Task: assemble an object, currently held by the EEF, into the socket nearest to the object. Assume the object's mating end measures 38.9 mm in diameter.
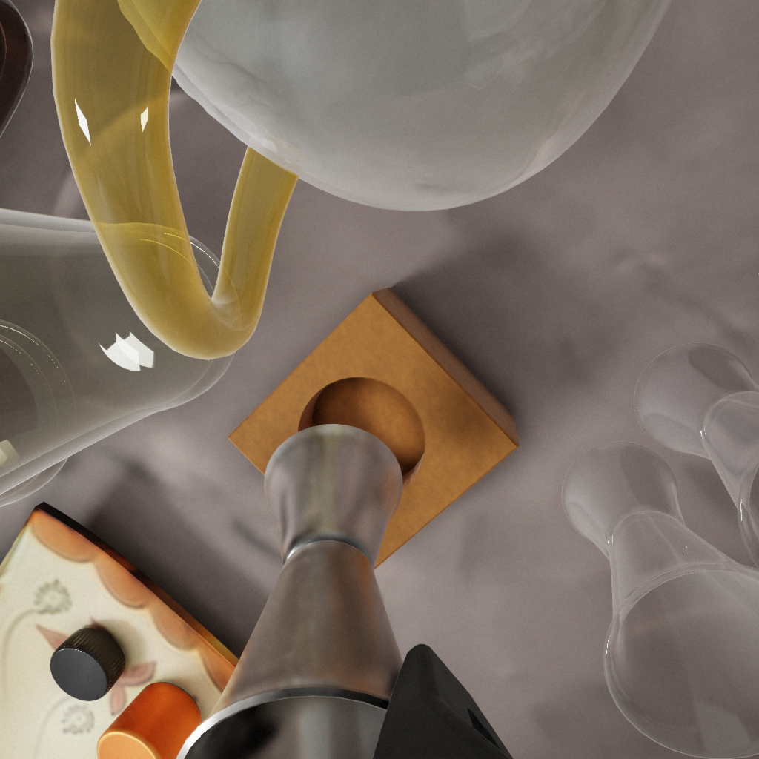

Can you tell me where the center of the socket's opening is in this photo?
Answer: [360, 440]
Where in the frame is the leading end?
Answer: [333, 484]
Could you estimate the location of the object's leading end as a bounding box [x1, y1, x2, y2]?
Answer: [264, 422, 402, 541]
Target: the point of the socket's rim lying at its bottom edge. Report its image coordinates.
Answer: [360, 502]
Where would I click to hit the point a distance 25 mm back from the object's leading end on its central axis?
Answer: [330, 539]
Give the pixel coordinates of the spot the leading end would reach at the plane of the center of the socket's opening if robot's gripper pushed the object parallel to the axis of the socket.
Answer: [357, 449]
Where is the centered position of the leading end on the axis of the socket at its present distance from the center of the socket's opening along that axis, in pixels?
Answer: [336, 474]
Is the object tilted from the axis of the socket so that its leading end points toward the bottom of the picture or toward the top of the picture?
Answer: up
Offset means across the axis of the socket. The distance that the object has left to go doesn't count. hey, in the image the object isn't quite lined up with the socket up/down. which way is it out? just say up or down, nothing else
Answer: down
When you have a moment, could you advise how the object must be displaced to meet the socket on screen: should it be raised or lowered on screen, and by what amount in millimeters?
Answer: Raised, 3.0 mm
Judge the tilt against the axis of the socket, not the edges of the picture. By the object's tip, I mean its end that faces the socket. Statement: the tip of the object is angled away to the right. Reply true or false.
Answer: false
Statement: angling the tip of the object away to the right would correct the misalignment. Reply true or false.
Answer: true
